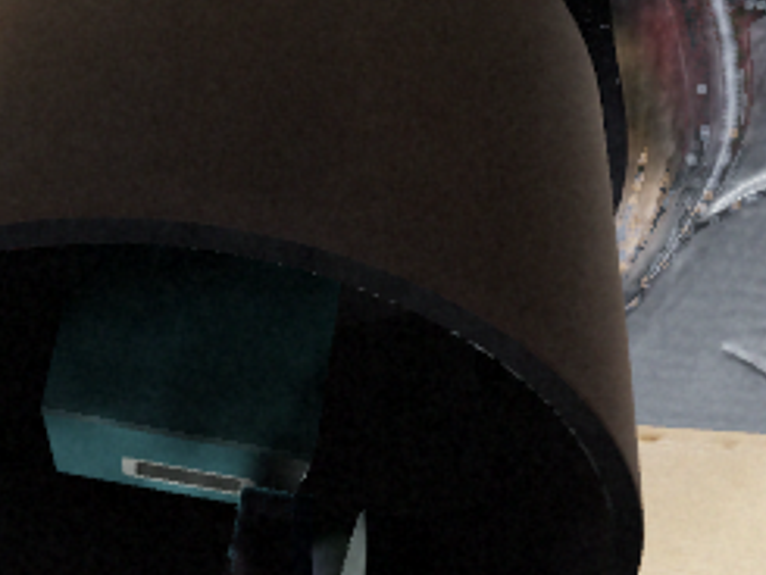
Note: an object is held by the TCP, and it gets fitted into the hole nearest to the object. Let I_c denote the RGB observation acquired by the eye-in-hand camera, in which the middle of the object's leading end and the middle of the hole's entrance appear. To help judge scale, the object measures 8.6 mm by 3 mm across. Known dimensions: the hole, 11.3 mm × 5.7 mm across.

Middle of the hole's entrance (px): (187, 477)
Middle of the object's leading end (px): (315, 513)
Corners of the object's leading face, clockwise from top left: (279, 509), (288, 503), (351, 517), (340, 523)
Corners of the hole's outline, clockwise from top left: (135, 460), (241, 480), (238, 493), (135, 475)
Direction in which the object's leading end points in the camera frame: [0.13, -0.94, 0.32]
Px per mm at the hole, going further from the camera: 2.5
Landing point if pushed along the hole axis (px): (317, 500)
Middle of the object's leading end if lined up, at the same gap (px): (185, 490)
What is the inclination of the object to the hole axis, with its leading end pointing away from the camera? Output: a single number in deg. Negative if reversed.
1
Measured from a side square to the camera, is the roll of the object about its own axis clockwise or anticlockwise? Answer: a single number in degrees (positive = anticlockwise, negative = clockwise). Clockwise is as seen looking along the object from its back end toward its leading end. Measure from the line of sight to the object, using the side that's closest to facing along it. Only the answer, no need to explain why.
-19
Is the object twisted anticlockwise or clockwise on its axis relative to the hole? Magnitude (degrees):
14 degrees clockwise
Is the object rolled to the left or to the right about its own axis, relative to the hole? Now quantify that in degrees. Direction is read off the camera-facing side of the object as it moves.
14 degrees right
